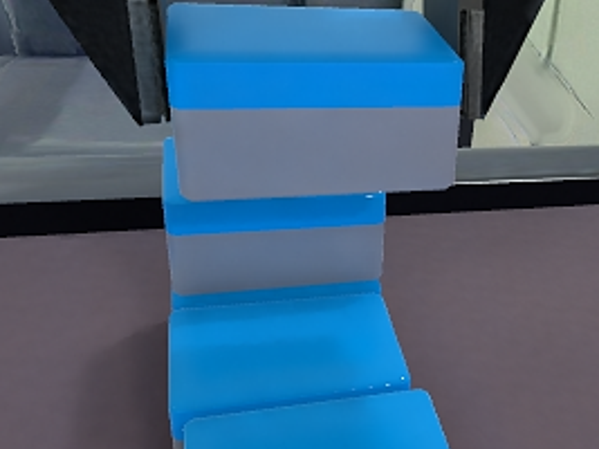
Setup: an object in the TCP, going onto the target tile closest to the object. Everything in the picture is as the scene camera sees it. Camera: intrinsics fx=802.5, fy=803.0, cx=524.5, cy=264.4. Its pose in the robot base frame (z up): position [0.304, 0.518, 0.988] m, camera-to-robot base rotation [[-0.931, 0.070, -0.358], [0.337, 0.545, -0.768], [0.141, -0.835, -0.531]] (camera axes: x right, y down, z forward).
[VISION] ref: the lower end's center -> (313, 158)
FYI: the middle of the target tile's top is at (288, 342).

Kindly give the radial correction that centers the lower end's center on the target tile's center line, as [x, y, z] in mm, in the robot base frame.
[6.1, 2.0, 0.0]
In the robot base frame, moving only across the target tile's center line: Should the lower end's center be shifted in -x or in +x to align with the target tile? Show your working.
Move right ≈ -5.8 mm, along [-0.99, 0.11, 0.00]
Move away from the camera ≈ -2.7 mm, along [-0.11, -0.99, 0.00]
x: -5.8 × -0.99 + -2.7 × -0.11 = 6.0 mm
So: +x
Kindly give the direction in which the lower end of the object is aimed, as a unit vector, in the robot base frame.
[-0.01, 0.03, -1.00]
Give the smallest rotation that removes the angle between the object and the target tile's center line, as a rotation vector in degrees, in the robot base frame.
[-2, -1, 0]
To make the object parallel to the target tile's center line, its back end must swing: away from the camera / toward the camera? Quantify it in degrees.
Toward, 2°
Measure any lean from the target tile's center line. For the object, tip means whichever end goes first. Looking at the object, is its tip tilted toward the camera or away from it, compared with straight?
toward
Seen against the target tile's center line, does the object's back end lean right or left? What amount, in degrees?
Left, 1°
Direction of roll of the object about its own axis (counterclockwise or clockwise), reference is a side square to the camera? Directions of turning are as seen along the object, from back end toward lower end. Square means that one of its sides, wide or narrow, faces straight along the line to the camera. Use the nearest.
Counterclockwise
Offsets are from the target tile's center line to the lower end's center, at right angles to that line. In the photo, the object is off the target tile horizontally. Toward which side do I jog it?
The left side
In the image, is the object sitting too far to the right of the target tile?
Yes
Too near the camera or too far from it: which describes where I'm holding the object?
Too far from it.
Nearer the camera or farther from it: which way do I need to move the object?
Nearer the camera.
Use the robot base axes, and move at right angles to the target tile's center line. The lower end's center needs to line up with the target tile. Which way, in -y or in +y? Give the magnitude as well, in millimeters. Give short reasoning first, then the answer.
Move right ≈ -5.8 mm, along [-0.99, 0.11, 0.00]
Move away from the camera ≈ -2.7 mm, along [-0.11, -0.99, 0.00]
y: -5.8 × 0.11 + -2.7 × -0.99 = 2.0 mm
So: +y, 2.0 mm
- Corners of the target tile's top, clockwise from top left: (168, 306), (381, 288), (413, 380), (167, 410)
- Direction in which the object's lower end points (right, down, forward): [-0.12, 0.85, 0.51]
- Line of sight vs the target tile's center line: 51°
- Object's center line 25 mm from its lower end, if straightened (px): (314, 39)
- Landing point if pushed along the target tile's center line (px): (313, 334)
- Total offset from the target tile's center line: 6.4 mm
